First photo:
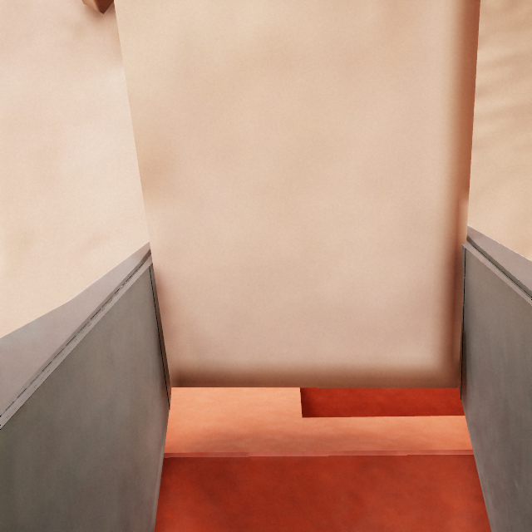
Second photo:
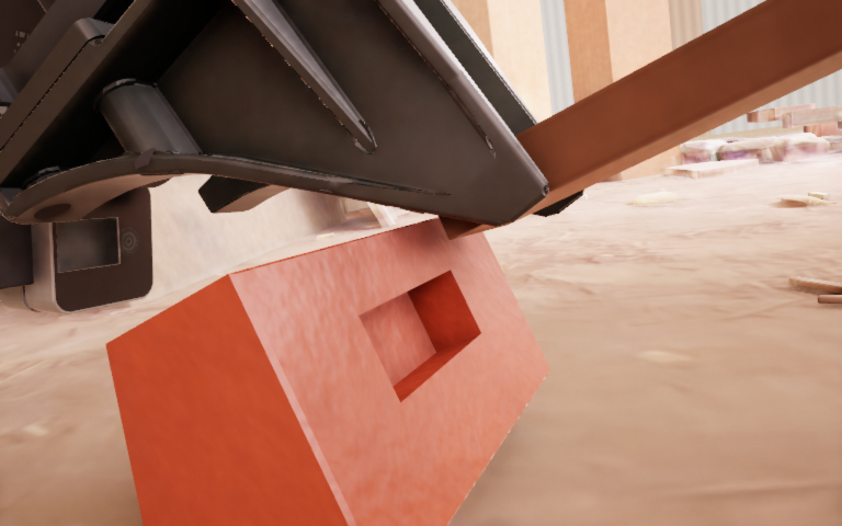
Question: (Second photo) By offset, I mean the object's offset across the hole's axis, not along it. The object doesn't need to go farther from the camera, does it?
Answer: No, it doesn't.
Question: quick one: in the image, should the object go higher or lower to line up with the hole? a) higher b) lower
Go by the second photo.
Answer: b
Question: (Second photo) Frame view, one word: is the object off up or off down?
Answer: up
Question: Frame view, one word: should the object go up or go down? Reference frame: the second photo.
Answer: down
